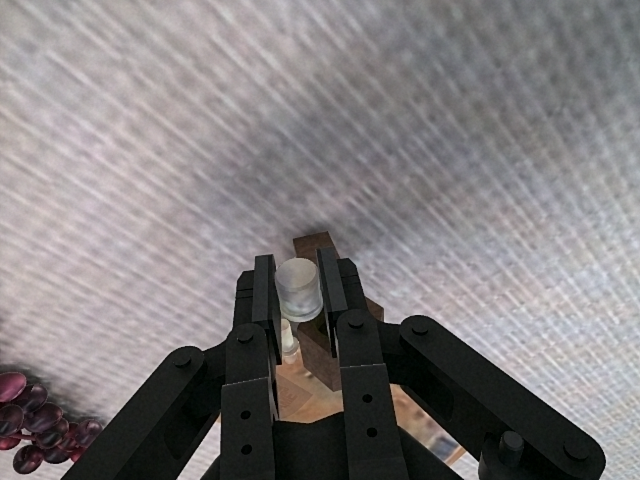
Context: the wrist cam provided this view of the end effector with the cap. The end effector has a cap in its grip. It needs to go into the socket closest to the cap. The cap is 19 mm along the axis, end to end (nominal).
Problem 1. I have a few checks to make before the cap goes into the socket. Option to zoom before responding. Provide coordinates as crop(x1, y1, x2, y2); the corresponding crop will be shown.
crop(200, 200, 390, 390)
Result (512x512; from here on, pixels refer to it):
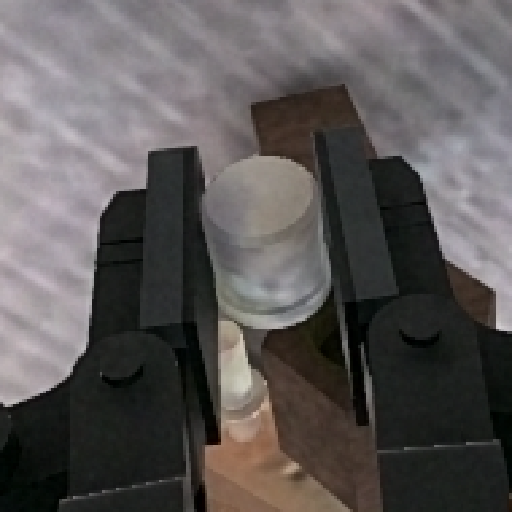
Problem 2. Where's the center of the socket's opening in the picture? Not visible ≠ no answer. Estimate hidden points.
(379, 317)
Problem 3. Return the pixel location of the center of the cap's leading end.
(273, 281)
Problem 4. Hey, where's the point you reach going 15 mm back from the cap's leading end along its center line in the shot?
(262, 211)
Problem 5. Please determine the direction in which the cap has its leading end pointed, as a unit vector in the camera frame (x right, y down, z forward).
[0.08, 0.73, 0.68]
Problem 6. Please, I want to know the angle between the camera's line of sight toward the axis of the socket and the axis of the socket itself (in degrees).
43°
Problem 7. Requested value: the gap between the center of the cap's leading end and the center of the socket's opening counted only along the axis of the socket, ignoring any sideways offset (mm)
11.3 mm
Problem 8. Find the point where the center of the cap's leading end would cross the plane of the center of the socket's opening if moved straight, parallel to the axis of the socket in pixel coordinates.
(282, 334)
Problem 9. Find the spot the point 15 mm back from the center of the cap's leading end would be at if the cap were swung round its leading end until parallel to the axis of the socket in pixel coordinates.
(260, 205)
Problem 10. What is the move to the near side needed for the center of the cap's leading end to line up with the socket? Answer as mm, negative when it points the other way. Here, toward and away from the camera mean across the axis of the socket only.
-0.6
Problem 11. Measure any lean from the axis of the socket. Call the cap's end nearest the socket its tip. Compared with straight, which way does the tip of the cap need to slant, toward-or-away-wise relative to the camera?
Toward the camera
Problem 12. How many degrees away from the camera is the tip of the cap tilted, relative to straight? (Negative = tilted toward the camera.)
5°
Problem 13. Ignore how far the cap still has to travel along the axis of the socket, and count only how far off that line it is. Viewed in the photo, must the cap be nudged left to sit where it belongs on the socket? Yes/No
No
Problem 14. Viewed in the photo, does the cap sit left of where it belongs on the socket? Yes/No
Yes
